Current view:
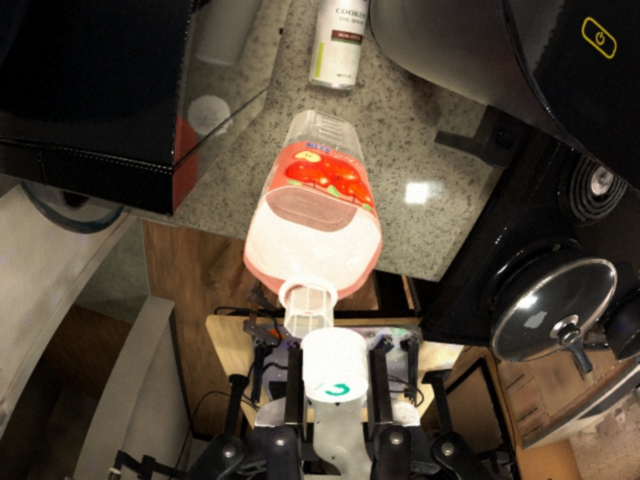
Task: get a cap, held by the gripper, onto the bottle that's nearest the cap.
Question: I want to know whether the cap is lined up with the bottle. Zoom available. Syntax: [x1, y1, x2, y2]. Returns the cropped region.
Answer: [250, 250, 420, 420]
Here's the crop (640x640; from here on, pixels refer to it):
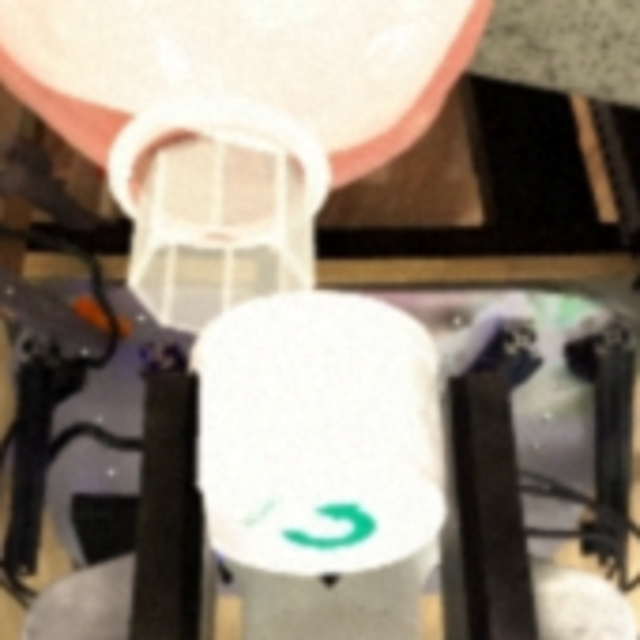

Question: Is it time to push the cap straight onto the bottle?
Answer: Not yet. Shift the cap 12.3 mm left and 2.3 mm away from the camera. Then guide it straight on.
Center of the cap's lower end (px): (314, 364)
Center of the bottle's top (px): (221, 286)
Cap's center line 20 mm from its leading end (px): (315, 501)
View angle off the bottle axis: 51°
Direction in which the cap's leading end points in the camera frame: [0.02, -0.57, 0.82]
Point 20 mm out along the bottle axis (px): (214, 409)
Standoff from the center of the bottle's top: 14.4 mm
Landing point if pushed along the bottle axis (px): (312, 277)
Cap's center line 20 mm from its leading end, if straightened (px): (315, 502)
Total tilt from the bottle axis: 1°
